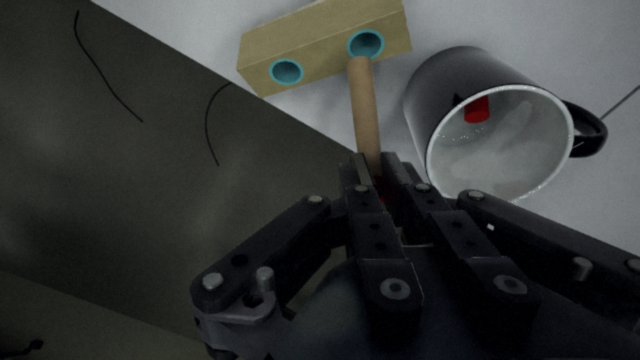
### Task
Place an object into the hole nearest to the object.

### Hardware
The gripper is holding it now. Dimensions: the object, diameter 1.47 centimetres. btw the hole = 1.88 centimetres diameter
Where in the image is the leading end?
(359, 65)
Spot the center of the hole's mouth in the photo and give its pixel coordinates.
(365, 45)
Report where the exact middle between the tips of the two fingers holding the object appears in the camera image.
(370, 168)
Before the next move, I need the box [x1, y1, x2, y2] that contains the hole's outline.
[350, 32, 381, 58]
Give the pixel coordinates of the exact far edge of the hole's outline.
(366, 57)
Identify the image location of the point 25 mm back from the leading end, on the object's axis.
(363, 100)
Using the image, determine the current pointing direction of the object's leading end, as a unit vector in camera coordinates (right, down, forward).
[-0.04, -0.92, 0.38]
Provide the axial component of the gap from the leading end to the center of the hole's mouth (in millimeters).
15.5 mm
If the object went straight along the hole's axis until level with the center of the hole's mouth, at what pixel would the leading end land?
(357, 46)
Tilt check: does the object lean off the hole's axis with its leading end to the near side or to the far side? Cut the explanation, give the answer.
near side
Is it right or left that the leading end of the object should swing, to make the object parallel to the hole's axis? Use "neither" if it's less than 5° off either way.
neither
